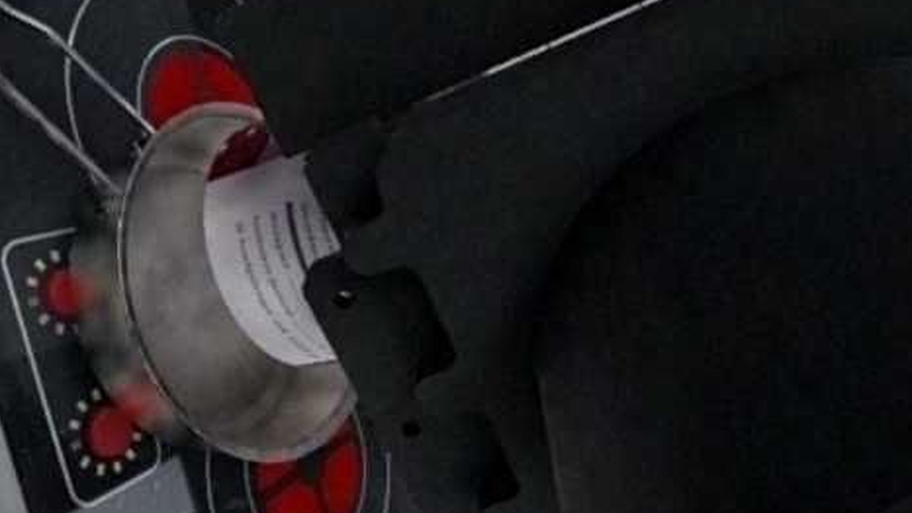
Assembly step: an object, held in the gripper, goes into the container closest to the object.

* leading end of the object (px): (293,242)
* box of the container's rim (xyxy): [127, 109, 369, 452]
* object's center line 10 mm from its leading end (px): (324,234)
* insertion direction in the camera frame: [-0.78, 0.20, 0.60]
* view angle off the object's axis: 52°
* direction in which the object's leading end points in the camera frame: [-0.79, 0.19, 0.58]
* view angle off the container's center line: 49°
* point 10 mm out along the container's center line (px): (296,269)

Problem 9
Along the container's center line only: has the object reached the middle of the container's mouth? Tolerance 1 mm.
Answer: no
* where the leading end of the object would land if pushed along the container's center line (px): (251,254)

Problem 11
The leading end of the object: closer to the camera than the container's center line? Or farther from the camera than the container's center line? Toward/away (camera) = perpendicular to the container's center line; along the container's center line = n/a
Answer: closer

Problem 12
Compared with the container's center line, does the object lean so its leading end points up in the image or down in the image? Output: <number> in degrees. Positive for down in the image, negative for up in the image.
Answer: -1

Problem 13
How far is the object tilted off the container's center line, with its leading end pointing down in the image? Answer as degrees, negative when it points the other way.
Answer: -1
